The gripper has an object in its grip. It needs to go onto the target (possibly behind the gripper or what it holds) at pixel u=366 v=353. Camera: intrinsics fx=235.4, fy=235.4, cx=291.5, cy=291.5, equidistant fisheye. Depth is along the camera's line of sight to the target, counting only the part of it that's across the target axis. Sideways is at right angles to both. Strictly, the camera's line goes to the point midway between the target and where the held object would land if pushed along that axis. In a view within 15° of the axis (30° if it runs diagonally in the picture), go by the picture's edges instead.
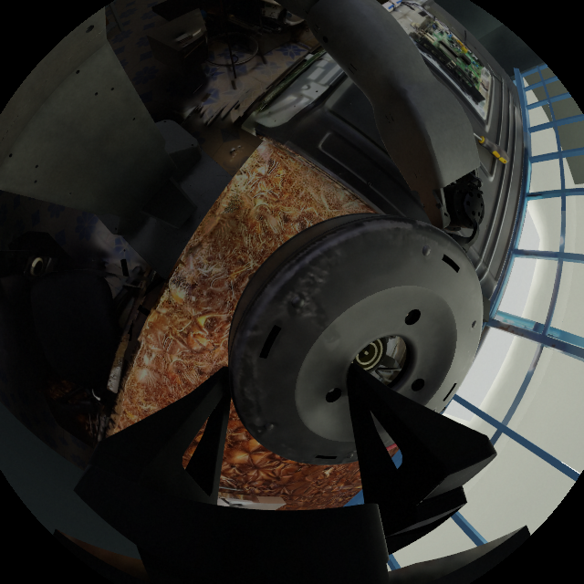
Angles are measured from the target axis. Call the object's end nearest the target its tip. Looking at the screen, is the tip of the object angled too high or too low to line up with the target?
Too high
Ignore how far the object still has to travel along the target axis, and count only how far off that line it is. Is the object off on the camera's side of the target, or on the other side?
the camera's side
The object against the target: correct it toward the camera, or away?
away
